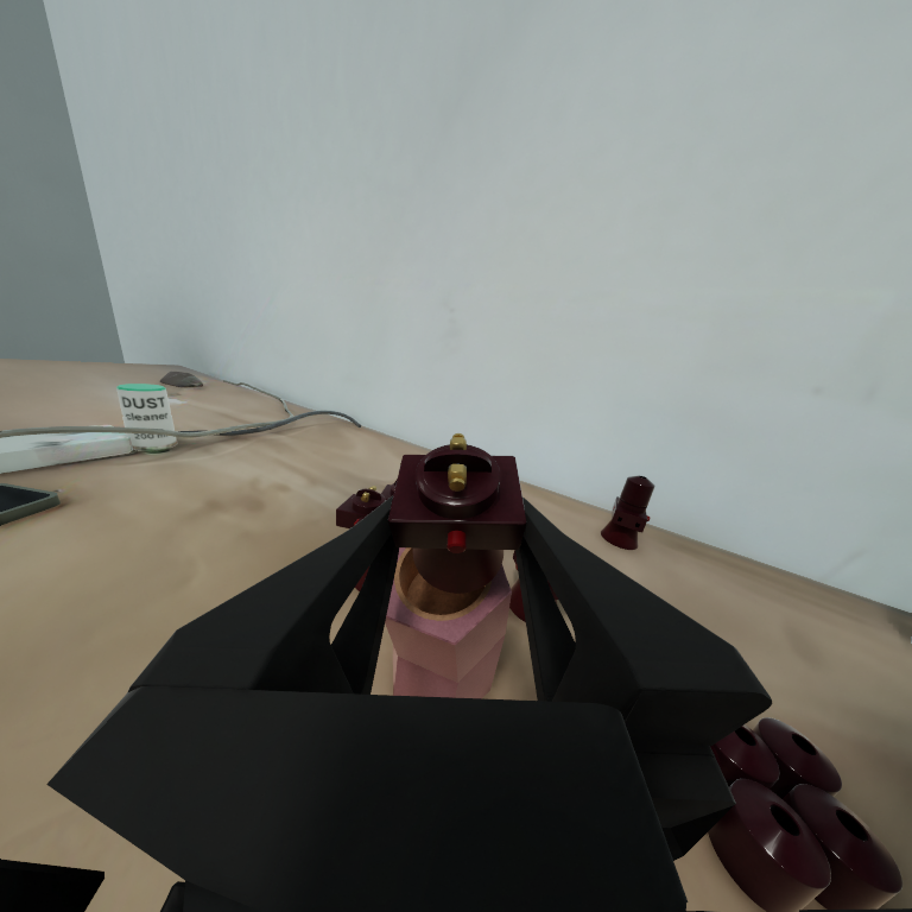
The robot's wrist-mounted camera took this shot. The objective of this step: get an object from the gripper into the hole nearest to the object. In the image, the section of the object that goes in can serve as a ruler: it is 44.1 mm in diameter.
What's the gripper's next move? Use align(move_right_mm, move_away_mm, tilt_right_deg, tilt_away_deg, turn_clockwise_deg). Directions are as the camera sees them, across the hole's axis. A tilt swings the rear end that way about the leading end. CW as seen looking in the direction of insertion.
align(-8.1, -2.3, -1, 8, 0)
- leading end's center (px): (458, 547)
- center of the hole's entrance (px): (443, 569)
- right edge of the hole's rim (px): (487, 565)
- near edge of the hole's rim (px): (445, 614)
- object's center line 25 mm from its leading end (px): (458, 518)
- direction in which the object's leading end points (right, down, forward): [0.01, 0.72, 0.69]
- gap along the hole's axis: 14.0 mm
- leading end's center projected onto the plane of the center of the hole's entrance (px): (459, 564)
